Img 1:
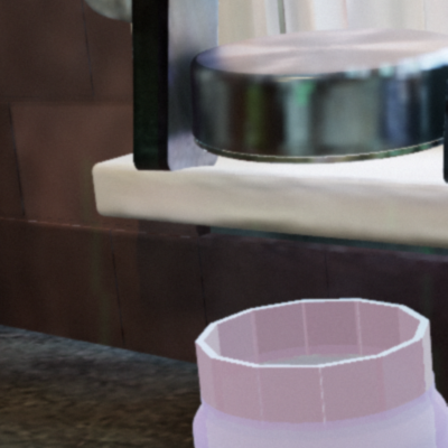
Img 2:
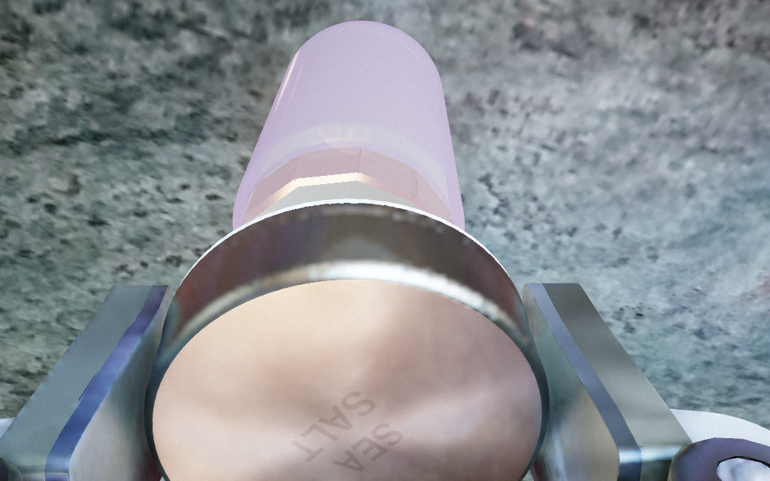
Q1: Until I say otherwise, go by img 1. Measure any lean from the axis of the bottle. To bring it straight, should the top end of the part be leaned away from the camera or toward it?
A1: Lean it 4 degrees away from the camera.

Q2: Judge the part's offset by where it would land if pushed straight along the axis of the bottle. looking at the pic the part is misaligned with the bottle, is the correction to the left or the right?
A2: to the left

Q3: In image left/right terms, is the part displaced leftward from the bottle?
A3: No

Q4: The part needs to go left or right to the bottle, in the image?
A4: Left

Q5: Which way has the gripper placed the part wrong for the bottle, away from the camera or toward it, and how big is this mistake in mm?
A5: Away from the camera, 7.9 mm.

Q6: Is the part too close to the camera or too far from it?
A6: Too far

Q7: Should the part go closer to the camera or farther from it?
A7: Closer

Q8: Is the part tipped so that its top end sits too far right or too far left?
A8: right

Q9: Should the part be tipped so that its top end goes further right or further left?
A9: left

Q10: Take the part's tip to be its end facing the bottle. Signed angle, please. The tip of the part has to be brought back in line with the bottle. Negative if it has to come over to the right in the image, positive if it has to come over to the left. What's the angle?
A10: -3°
